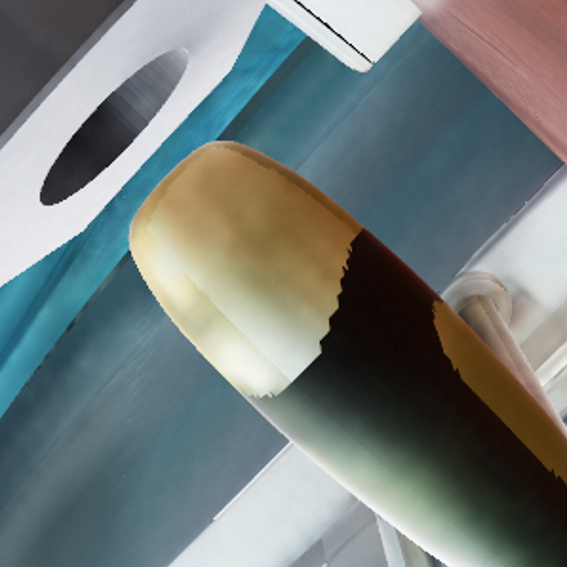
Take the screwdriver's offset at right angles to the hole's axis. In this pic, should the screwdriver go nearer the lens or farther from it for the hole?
Nearer
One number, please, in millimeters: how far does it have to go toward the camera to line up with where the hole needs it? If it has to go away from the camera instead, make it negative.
+3.7 mm
